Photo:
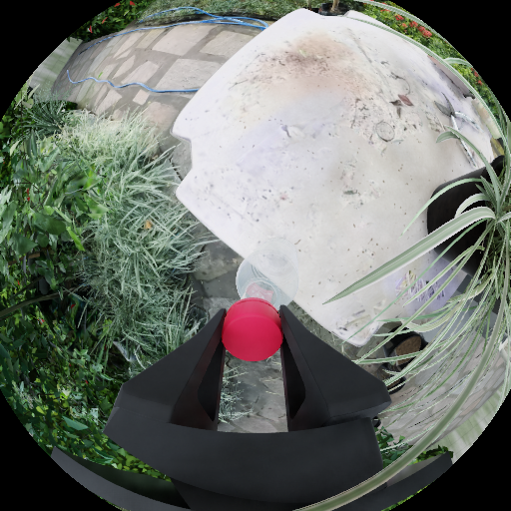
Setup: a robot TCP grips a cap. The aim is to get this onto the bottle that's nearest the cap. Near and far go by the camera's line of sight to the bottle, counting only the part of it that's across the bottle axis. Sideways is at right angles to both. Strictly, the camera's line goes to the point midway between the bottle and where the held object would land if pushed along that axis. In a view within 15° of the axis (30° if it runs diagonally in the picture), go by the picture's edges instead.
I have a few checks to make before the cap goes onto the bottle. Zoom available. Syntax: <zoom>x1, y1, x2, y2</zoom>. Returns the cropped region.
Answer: <zoom>200, 260, 300, 360</zoom>
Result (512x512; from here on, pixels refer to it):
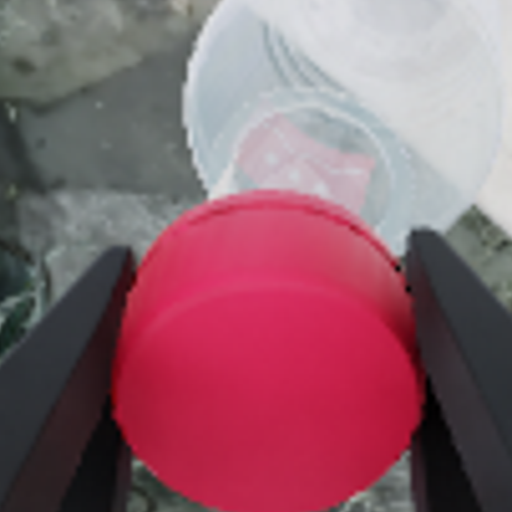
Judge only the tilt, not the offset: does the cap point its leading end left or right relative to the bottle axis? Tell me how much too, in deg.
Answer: Left, 11°
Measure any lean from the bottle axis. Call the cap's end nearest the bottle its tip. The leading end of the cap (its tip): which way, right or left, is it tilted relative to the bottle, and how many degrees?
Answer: Left, 11°
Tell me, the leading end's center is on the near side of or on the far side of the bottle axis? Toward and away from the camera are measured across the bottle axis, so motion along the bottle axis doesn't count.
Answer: Near side
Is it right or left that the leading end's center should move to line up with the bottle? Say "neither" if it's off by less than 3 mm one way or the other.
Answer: neither
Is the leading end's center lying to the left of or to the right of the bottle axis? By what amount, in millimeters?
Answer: Right, 1.9 mm
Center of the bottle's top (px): (288, 233)
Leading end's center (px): (270, 316)
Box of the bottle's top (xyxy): [205, 150, 376, 309]
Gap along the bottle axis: 30.4 mm
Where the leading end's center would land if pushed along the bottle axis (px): (314, 208)
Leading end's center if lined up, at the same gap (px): (239, 344)
